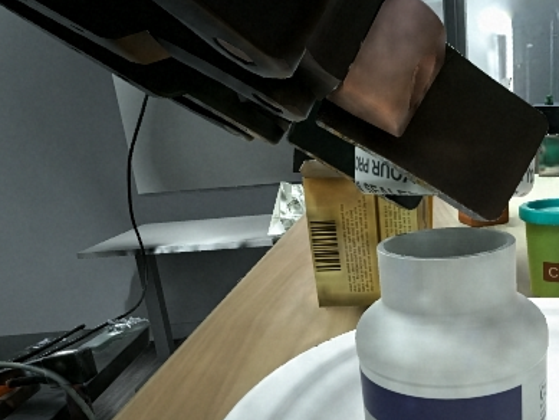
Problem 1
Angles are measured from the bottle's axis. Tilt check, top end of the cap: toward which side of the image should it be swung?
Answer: Left
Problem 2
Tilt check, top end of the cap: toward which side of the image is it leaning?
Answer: Right
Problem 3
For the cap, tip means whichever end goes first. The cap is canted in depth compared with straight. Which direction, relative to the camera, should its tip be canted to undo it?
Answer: Away from the camera
